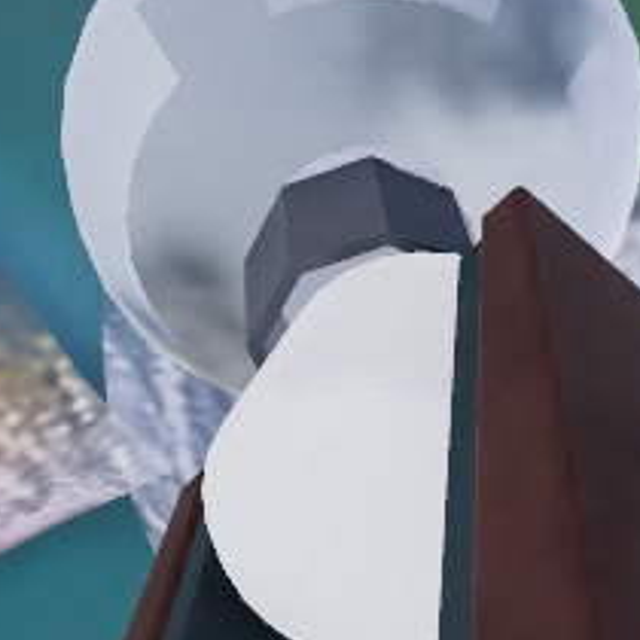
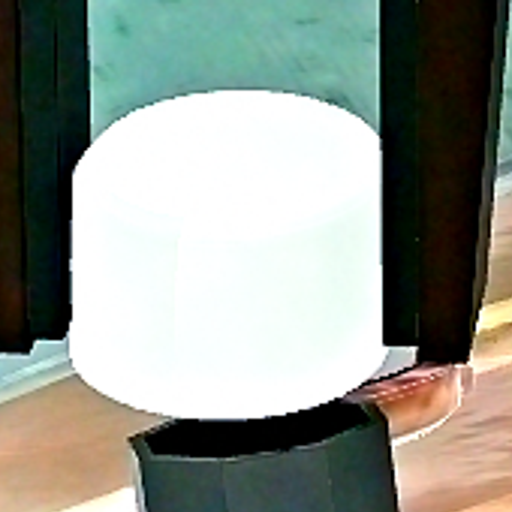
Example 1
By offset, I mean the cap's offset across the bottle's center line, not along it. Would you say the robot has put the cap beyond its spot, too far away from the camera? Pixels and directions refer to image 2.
Yes
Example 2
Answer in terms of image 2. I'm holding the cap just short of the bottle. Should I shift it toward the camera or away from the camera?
I should shift it toward the camera.
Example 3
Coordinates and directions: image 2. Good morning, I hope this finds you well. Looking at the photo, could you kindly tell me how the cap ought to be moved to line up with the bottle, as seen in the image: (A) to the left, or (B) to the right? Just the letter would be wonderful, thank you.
B
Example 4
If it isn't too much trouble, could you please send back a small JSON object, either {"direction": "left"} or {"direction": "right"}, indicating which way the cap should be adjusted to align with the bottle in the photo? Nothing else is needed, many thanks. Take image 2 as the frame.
{"direction": "right"}
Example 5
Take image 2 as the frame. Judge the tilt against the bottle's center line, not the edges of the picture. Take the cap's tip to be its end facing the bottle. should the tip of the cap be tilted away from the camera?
no
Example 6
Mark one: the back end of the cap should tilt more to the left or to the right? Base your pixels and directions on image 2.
left
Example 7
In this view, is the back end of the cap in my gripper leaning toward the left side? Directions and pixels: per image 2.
No
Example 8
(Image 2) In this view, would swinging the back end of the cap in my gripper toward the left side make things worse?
No
